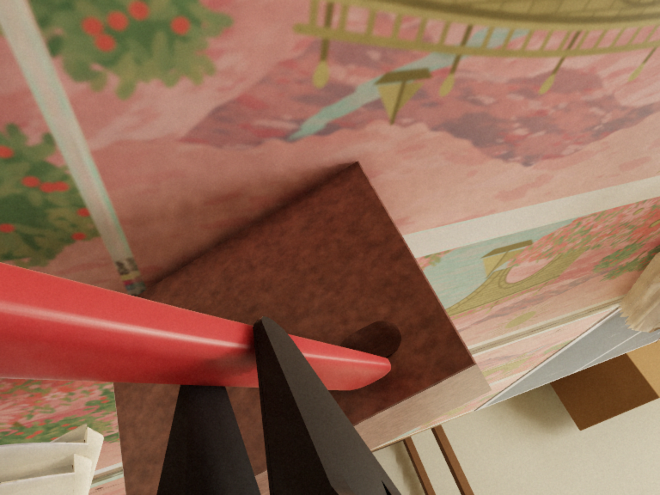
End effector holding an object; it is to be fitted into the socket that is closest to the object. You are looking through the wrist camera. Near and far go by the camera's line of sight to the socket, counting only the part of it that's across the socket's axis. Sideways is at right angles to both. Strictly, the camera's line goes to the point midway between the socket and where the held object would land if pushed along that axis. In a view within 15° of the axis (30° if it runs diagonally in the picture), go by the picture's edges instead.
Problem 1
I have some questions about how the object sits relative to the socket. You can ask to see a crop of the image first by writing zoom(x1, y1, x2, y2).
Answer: zoom(250, 250, 460, 460)
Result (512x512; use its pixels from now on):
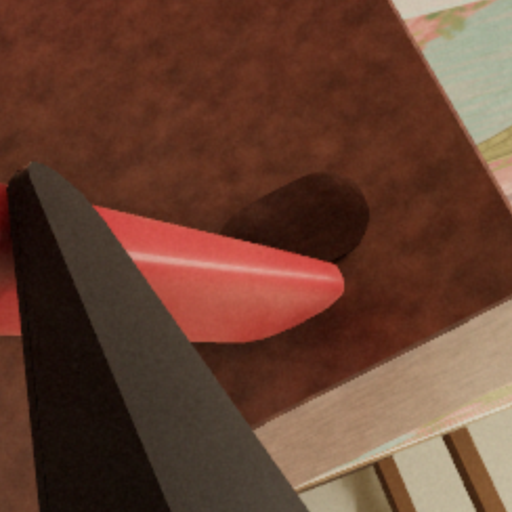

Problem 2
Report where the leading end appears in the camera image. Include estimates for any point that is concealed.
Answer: [302, 305]

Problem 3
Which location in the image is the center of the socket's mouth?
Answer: [290, 232]

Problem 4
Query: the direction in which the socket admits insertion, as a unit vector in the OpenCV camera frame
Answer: [0.38, 0.39, 0.84]

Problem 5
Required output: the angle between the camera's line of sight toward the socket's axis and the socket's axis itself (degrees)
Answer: 21°

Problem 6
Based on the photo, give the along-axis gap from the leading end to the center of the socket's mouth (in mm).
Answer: 4.1 mm

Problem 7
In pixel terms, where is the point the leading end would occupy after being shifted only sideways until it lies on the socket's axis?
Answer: [280, 226]

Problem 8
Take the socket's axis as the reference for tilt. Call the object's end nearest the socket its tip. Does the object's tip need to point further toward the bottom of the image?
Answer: Yes

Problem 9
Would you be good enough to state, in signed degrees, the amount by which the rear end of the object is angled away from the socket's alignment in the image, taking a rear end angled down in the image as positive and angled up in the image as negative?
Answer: +6°

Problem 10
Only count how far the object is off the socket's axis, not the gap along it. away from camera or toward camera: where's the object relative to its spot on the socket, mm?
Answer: toward camera, 6.9 mm

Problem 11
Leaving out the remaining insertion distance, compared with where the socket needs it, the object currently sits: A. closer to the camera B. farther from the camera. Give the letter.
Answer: A
